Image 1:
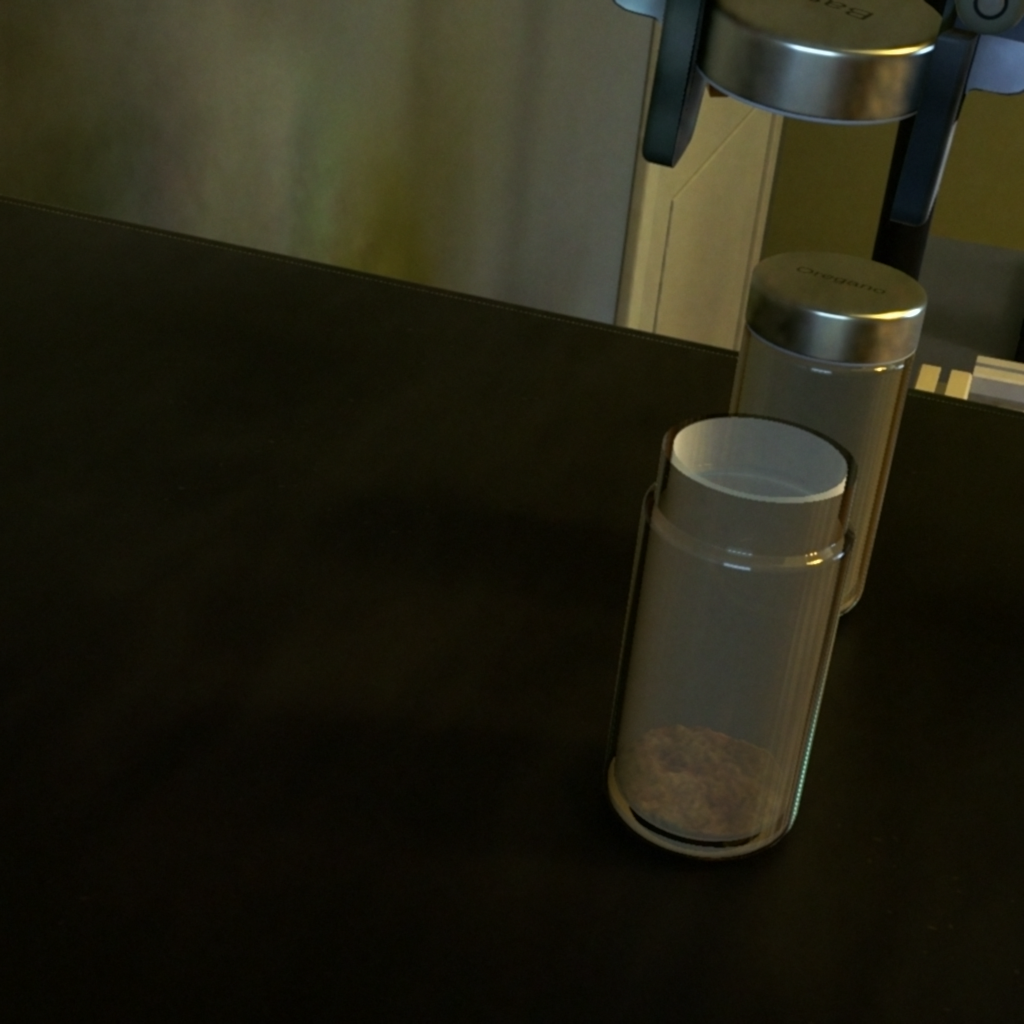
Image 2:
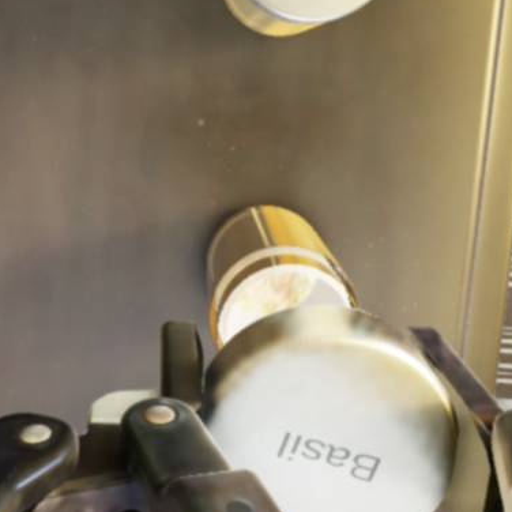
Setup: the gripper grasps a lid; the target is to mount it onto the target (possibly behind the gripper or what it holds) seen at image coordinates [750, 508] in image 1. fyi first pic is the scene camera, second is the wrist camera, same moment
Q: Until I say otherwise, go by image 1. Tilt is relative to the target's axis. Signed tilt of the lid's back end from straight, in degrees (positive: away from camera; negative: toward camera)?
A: -6°
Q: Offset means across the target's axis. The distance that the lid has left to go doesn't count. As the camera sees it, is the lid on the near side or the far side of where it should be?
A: the far side
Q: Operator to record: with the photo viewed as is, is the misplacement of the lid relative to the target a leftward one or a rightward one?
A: Leftward
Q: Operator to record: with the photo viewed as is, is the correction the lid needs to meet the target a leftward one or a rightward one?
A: Rightward
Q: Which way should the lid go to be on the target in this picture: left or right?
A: right
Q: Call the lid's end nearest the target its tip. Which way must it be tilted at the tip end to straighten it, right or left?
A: right
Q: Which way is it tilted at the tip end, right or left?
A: left
